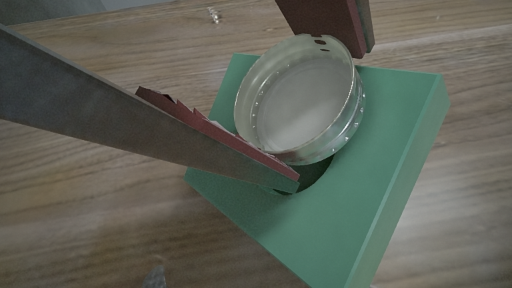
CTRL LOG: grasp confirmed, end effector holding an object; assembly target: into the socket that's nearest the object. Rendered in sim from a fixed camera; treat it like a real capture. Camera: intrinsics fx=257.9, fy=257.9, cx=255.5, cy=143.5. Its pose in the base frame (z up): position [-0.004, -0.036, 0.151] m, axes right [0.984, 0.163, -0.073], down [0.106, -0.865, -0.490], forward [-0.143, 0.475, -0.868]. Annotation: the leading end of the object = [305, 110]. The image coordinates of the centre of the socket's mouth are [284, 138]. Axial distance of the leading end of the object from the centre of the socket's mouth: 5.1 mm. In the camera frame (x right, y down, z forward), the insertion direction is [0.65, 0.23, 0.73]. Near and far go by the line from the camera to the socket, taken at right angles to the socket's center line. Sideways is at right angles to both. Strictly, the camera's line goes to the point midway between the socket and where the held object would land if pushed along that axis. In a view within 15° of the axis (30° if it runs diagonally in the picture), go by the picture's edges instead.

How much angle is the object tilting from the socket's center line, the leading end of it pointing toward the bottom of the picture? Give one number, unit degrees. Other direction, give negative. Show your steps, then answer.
Leading end at [305, 110]
10 mm back along its center line: [291, 95]
If it were straight, that would be at [288, 99]
The difference has a component of 4.5 px toward the top of the picture
At about 3.4 px/mm, that's 4.5 / 3.4 = 1.3 mm
Its rear end leans asin(1.3 / 10) = 7° that way, so its leading end points toward the bottom of the picture
Final answer: +7
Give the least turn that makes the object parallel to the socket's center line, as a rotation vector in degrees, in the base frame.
[5, -5, 2]
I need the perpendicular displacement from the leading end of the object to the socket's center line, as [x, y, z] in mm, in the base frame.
[-8.9, -5.5, -8.0]
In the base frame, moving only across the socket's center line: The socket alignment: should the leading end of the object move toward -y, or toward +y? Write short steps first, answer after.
Move toward the bottom of the picture ≈ 11.7 mm, along [-0.39, -0.77, -0.51]
Move further from the camera ≈ 6.0 mm, along [-0.74, 0.59, -0.33]
y: 11.7 × -0.77 + 6.0 × 0.59 = -5.5 mm
Final answer: -y
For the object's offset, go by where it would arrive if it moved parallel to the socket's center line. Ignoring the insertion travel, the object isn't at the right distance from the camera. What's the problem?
It's too close to the camera.
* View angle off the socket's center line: 38°
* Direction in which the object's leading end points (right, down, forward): [0.57, 0.34, 0.74]
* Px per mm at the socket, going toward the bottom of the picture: 2.7
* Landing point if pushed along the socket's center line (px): [313, 115]
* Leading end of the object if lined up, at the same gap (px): [276, 134]
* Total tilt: 8°
